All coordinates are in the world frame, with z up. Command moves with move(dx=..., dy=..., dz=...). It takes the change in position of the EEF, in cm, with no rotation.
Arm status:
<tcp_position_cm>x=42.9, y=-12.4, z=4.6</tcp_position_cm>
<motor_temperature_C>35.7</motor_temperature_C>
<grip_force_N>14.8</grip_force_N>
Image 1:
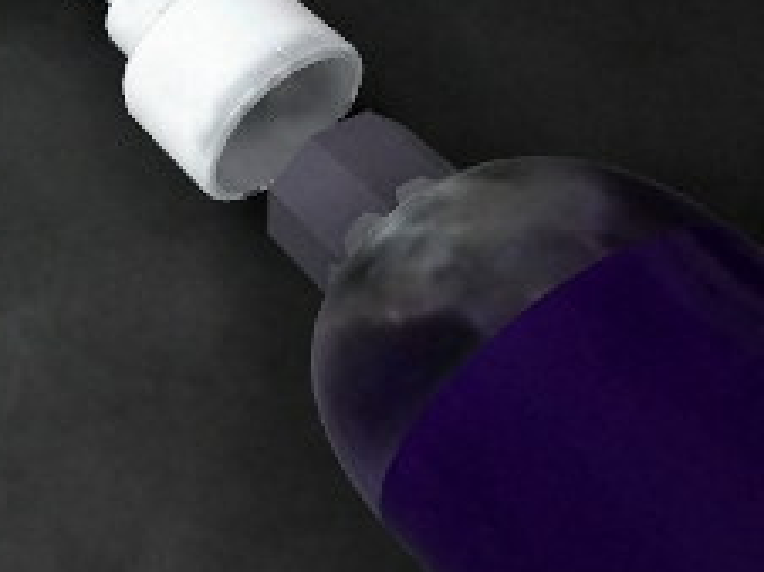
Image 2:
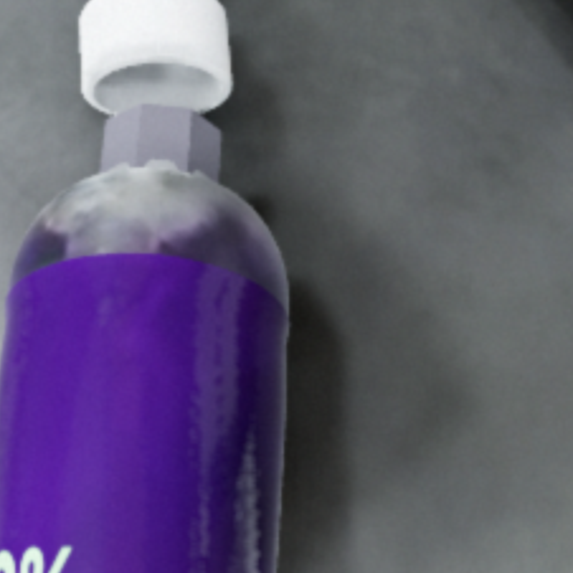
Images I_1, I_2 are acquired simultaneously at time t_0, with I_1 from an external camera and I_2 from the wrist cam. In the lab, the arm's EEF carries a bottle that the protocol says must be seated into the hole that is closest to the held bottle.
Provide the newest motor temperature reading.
35.7 C
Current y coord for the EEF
-12.4
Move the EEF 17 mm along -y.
move(dx=0.0, dy=-1.7, dz=0.0)
